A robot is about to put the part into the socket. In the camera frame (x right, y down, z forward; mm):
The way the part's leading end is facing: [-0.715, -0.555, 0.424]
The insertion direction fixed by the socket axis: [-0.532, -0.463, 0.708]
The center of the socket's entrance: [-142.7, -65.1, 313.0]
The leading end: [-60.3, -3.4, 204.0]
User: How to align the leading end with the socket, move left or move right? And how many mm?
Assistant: left, 3 mm
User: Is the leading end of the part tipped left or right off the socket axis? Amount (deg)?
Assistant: left, 15°
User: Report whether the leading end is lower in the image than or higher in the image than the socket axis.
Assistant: higher
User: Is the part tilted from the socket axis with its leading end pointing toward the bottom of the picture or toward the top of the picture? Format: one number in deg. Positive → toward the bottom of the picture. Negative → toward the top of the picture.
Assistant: -13
